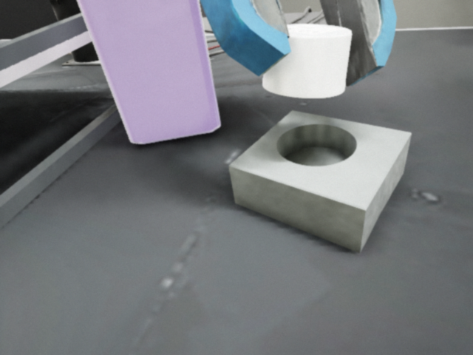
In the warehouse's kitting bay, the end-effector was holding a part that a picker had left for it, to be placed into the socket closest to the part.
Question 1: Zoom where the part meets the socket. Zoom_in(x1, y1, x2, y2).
zoom_in(220, 0, 420, 200)
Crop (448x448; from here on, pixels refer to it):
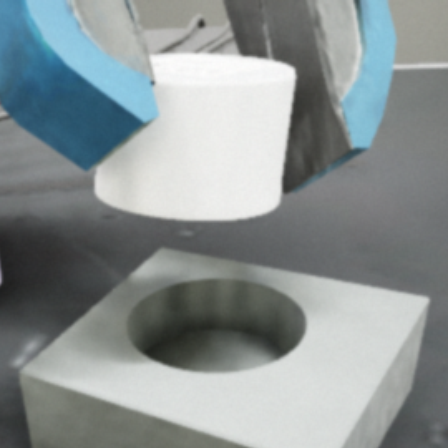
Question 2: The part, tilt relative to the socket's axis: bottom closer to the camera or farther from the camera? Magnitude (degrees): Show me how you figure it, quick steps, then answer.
If it were straight, the part would be seen about 67° from end-on
It's seen about 74° from end-on
Its top leans 74 - 67 = 7° farther from the camera, so its bottom points closer to the camera
Answer: closer, 7°
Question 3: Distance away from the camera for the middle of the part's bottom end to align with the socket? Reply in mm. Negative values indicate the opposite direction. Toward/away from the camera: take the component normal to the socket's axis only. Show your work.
Bottom at (185, 194), socket at (214, 321)
Gap along the axis ≈ 32.4 mm
Pushed straight in, it lands at (187, 316)
Its miss has a component of 5.6 px farther from the camera
Scale that way ≈ 2.11 px/mm
Offset = 5.6 / 2.11 = 2.7 mm
Answer: -2.7
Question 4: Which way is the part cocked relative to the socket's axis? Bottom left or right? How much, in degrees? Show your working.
Bottom at (185, 194)
20 mm back along its center line: (194, 100)
If it were straight, that would be at (184, 103)
The difference has a component of 9.6 px right
At about 4.83 px/mm, that's 9.6 / 4.83 = 2.0 mm
Its top leans asin(2.0 / 20) = 6° that way, so its bottom points left
Answer: left, 6°
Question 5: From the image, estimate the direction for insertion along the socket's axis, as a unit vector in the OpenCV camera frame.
[0.13, 0.79, 0.60]
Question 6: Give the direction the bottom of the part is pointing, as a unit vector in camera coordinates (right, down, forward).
[0.01, 0.86, 0.52]
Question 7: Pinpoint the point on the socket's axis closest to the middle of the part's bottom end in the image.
(215, 197)
